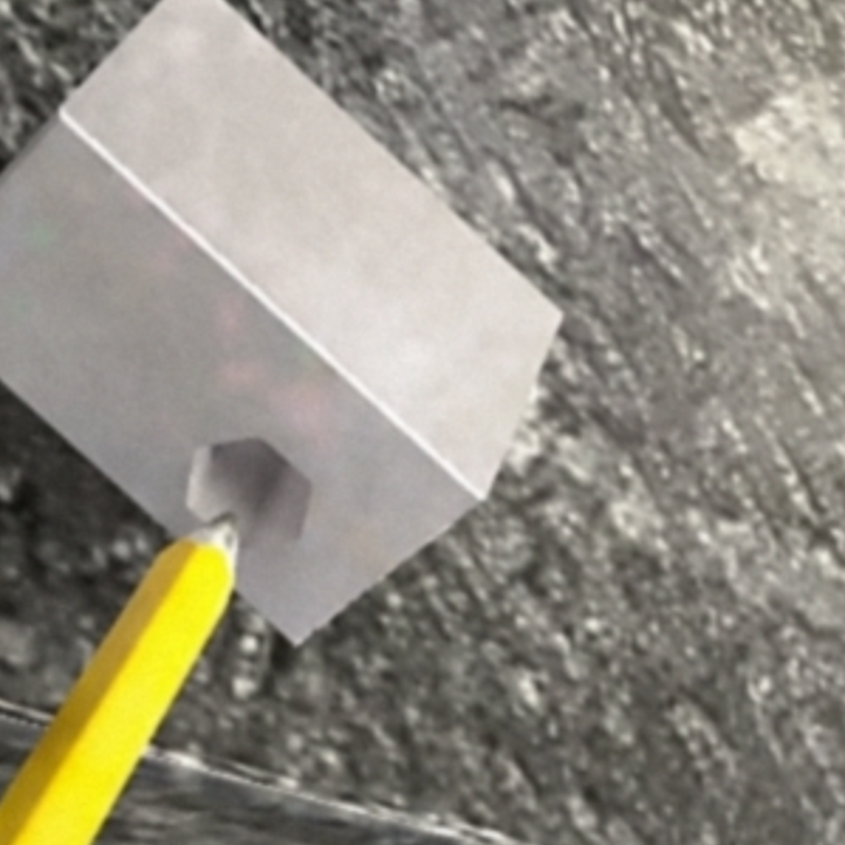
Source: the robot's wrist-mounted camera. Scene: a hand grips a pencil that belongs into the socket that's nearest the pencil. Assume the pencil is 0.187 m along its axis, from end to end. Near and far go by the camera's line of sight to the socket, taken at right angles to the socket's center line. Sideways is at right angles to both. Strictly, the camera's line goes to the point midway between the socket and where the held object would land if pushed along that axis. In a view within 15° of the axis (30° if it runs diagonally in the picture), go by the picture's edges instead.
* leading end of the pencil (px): (230, 518)
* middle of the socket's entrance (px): (248, 494)
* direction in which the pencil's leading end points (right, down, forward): [0.34, -0.42, 0.84]
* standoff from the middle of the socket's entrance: 7.0 mm
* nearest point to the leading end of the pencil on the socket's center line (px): (225, 534)
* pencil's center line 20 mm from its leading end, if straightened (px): (156, 644)
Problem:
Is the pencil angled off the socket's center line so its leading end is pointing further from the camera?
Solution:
yes
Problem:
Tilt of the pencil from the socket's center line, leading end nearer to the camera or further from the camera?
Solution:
further
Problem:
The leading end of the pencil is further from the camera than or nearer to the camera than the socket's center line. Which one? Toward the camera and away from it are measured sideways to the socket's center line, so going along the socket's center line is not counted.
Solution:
nearer
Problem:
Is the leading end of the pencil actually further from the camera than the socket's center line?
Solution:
no
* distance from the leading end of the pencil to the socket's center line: 2.0 mm
